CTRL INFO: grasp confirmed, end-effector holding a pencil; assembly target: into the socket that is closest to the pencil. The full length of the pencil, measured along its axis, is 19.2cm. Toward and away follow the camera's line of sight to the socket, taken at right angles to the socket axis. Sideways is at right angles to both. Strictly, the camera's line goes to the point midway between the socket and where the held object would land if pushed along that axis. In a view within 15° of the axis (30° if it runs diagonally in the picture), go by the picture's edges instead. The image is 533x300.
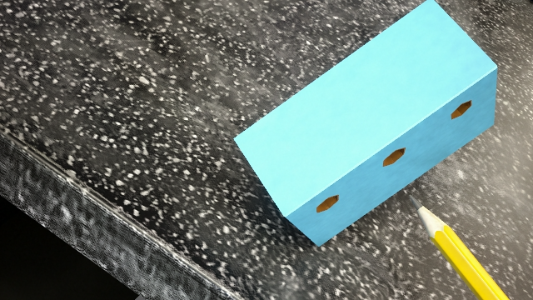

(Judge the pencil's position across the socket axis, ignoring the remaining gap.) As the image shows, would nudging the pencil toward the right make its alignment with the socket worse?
No
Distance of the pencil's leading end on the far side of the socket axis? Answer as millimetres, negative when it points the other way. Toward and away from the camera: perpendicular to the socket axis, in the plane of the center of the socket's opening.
0.6
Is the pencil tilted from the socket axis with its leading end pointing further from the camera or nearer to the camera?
Nearer
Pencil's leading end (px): [409, 194]
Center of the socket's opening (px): [394, 157]
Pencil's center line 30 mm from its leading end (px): [470, 270]
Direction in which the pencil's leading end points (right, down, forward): [-0.55, -0.76, 0.34]
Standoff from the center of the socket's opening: 13.3 mm
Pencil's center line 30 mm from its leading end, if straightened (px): [468, 271]
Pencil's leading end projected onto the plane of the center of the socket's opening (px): [385, 164]
